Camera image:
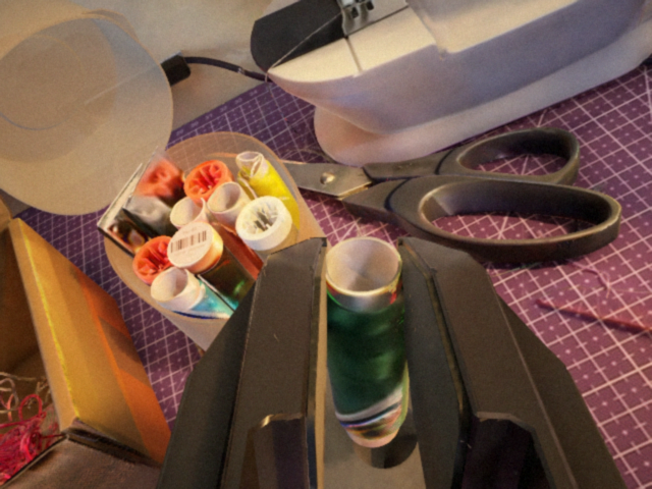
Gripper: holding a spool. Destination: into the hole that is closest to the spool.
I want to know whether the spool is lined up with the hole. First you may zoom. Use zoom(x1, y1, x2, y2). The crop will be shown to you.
zoom(180, 169, 500, 489)
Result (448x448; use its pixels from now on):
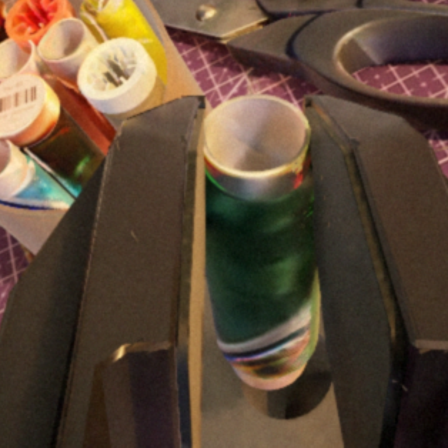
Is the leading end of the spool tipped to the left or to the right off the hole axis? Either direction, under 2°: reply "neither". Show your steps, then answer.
Leading end at (268, 352)
50 mm back along its center line: (256, 165)
If it were straight, that would be at (153, 225)
The difference has a component of 98.6 px to the right
At about 7.76 px/mm, that's 98.6 / 7.76 = 12.7 mm
Its rear end leans asin(12.7 / 50) = 15° that way, so its leading end points to the left
Answer: Left
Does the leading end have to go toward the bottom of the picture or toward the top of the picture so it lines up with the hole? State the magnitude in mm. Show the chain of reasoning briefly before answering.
Leading end at (268, 352), hole at (285, 368)
Gap along the axis ≈ 15.9 mm
Pushed straight in, it lands at (292, 379)
Its miss has a component of 11.2 px toward the bottom of the picture
Scale that way ≈ 5.45 px/mm
Offset = 11.2 / 5.45 = 2.1 mm
Answer: 2.1 mm up
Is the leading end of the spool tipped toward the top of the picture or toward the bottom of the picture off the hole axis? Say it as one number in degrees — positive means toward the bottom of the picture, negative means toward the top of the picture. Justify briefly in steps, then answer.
Leading end at (268, 352)
50 mm back along its center line: (256, 165)
If it were straight, that would be at (153, 225)
The difference has a component of 51.5 px toward the top of the picture
At about 7.14 px/mm, that's 51.5 / 7.14 = 7.2 mm
Its rear end leans asin(7.2 / 50) = 8° that way, so its leading end points toward the bottom of the picture
Answer: 8
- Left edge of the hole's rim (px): (238, 373)
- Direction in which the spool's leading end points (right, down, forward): [0.09, 0.69, 0.72]
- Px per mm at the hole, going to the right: 5.2
